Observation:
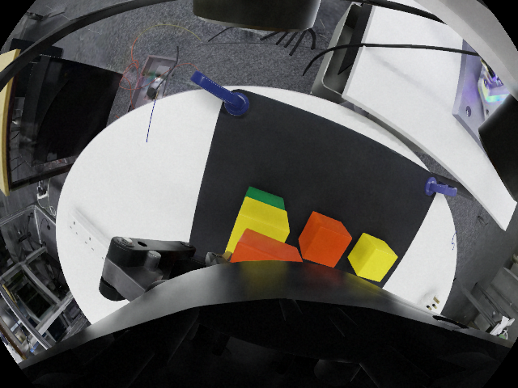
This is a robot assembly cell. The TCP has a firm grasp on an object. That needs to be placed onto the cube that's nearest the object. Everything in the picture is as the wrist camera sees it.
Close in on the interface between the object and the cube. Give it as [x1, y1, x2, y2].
[190, 200, 340, 350]
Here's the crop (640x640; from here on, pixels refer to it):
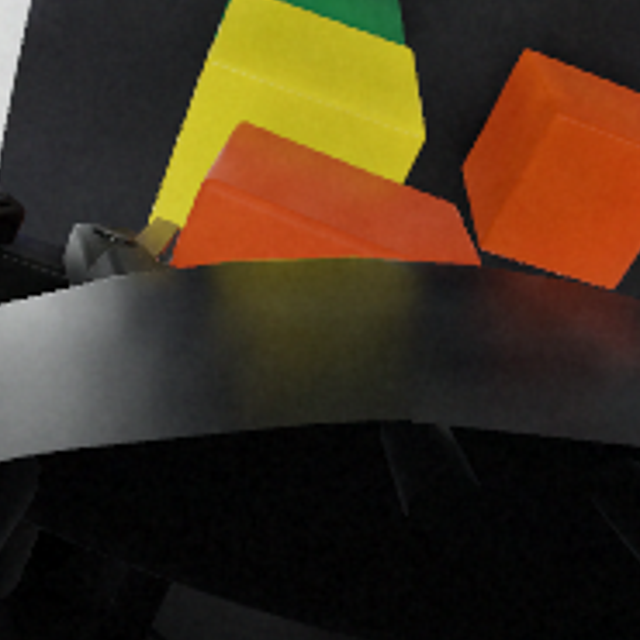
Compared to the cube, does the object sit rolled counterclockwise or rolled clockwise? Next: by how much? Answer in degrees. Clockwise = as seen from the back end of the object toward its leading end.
Clockwise, 1.2 deg
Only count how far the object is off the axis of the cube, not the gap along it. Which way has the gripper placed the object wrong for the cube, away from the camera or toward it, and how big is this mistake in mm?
Away from the camera, 11 mm.
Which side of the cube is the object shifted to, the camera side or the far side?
The far side, 11 mm.
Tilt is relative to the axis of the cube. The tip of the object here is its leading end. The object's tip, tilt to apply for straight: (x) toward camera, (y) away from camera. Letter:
x
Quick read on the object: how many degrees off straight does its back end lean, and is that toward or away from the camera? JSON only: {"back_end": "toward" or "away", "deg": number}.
{"back_end": "toward", "deg": 15.3}
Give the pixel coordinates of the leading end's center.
(304, 264)
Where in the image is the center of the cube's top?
(279, 191)
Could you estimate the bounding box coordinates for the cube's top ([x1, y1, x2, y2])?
[143, 57, 428, 305]
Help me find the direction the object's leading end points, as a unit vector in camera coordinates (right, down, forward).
[0.06, -0.03, 1.00]
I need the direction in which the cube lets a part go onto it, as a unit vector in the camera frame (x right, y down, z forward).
[0.06, -0.29, 0.95]
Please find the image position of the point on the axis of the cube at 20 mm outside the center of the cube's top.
(271, 242)
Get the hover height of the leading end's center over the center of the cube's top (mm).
11 mm
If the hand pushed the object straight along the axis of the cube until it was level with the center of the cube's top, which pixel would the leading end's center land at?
(307, 234)
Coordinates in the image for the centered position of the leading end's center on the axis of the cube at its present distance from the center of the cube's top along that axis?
(275, 219)
